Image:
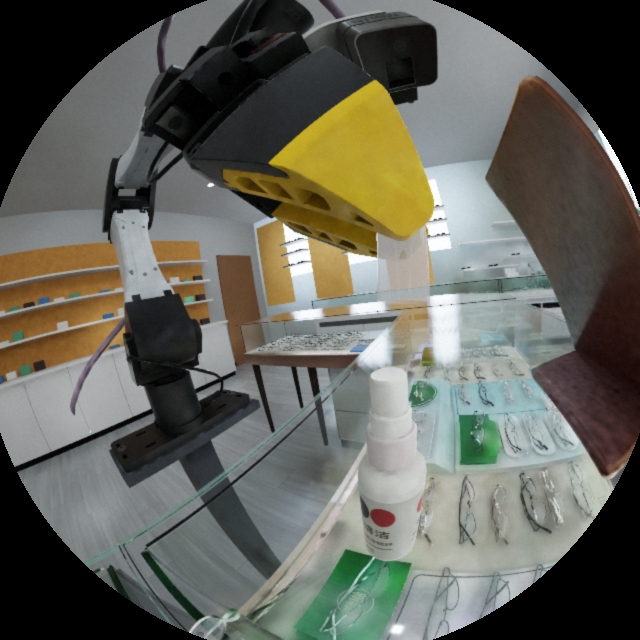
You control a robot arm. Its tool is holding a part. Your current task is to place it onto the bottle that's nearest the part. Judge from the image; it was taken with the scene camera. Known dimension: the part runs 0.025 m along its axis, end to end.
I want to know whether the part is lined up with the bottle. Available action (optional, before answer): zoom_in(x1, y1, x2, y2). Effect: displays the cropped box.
zoom_in(290, 220, 500, 430)
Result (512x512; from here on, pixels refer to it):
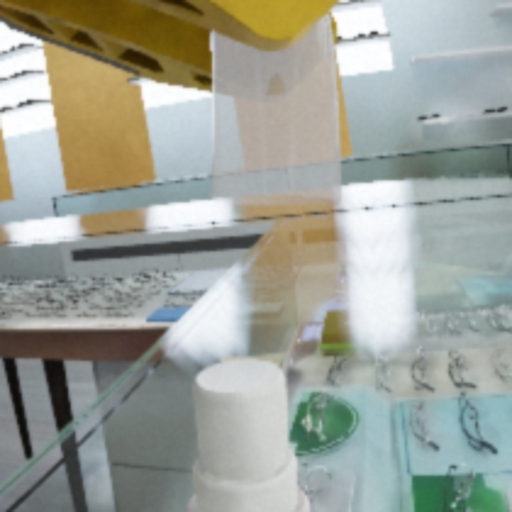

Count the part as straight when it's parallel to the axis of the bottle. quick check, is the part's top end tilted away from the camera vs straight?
yes

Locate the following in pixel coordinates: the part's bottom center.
(276, 201)

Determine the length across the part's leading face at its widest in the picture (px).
130 px

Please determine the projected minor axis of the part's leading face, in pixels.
10 px

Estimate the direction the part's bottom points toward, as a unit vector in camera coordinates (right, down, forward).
[-0.03, 1.00, 0.01]

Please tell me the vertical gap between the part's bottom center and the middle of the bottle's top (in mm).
22.6 mm

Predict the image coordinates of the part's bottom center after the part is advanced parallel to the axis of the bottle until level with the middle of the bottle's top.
(291, 372)

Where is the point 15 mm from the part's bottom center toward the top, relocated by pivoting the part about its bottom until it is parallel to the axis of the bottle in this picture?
(258, 80)
